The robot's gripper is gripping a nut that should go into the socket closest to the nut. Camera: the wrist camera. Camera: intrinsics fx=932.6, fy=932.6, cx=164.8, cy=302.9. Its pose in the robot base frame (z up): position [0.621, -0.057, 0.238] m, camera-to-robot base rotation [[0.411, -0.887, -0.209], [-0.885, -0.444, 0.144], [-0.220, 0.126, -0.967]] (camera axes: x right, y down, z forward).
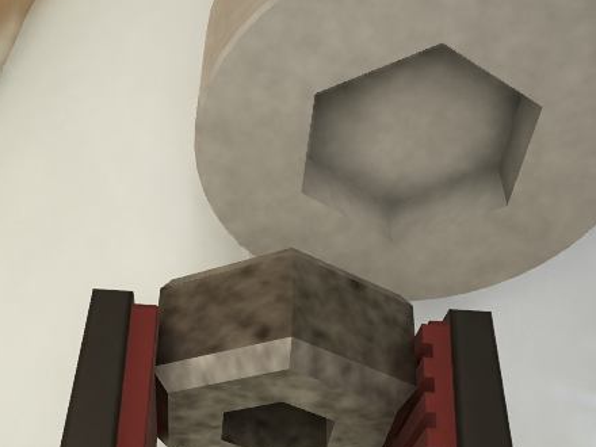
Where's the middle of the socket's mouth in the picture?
(415, 152)
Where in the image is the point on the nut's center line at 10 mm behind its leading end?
(277, 390)
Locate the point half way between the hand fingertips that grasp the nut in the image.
(280, 363)
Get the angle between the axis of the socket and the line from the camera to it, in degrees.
38.4 degrees
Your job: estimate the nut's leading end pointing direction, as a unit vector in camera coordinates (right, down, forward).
[0.09, -0.83, 0.55]
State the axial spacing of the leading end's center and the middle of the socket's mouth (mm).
30 mm
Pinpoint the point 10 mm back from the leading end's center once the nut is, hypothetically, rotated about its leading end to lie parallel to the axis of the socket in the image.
(278, 383)
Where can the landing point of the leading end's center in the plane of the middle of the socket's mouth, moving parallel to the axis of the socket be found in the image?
(281, 174)
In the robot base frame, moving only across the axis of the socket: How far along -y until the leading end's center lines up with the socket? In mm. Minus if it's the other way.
16
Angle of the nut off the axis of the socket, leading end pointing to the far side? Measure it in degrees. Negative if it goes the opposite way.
-9.1
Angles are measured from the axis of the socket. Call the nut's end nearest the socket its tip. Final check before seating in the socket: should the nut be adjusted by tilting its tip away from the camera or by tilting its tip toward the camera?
It should be adjusted by tilting its tip 9.1° away from the camera.
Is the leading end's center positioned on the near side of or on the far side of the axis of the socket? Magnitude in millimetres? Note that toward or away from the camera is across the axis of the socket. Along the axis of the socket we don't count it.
far side, 2 mm
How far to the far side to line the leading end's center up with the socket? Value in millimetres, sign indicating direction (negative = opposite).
-2
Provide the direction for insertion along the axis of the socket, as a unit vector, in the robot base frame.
[0.54, 0.34, -0.77]
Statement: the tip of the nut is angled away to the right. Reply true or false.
true
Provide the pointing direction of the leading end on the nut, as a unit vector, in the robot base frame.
[0.66, 0.37, -0.66]
